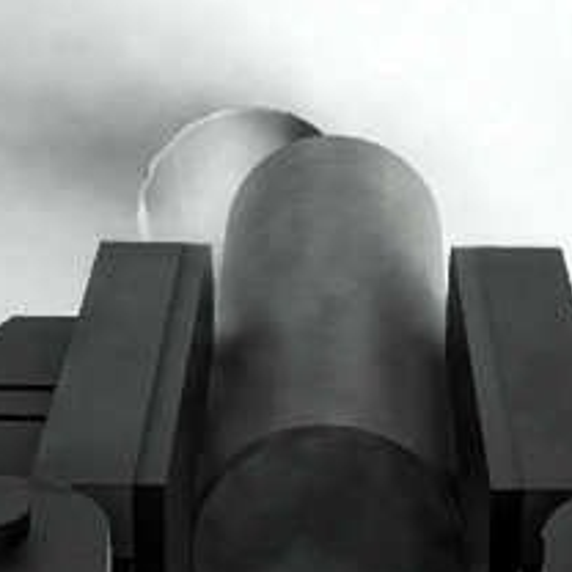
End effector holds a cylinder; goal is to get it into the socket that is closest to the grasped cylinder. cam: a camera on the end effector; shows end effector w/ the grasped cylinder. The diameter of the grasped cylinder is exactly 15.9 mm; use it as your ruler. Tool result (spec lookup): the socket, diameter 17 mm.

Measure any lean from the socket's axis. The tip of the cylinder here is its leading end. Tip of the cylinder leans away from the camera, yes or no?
No
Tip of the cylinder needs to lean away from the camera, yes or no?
Yes
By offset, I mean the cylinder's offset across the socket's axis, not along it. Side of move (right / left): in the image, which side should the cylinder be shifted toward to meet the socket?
Left
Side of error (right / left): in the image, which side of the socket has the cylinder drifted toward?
Right
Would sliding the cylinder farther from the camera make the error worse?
No
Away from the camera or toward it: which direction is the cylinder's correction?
Away from the camera.
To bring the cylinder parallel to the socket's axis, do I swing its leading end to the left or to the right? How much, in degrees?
4 degrees left
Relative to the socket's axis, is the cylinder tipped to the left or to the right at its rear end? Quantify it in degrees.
4 degrees left
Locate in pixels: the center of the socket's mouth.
(250, 214)
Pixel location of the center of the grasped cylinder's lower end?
(333, 234)
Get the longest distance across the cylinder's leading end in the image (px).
215
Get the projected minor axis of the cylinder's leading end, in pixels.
199
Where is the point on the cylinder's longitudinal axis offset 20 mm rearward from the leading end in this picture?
(330, 344)
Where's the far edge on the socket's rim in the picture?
(261, 317)
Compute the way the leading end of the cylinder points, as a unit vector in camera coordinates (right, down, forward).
[0.01, -0.39, 0.92]
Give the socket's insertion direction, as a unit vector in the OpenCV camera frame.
[-0.05, -0.36, 0.93]
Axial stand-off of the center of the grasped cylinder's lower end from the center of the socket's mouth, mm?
10.4 mm
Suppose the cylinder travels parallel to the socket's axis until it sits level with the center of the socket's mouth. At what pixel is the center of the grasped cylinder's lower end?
(327, 190)
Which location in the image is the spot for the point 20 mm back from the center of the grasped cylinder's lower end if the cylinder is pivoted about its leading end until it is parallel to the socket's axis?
(348, 334)
